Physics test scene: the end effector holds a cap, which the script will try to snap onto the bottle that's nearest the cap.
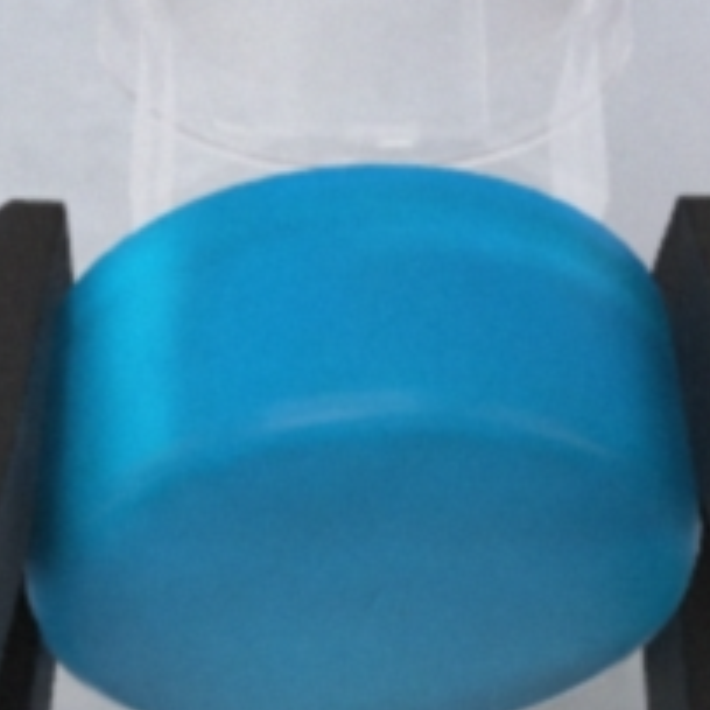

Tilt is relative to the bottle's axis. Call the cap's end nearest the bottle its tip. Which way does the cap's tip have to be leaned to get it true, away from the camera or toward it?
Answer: Toward

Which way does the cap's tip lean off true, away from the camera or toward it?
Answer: Away

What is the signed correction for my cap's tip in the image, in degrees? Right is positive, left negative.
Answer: 2°

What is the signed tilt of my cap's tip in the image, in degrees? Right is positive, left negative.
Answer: -2°

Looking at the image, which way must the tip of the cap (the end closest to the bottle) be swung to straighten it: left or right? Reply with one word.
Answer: right
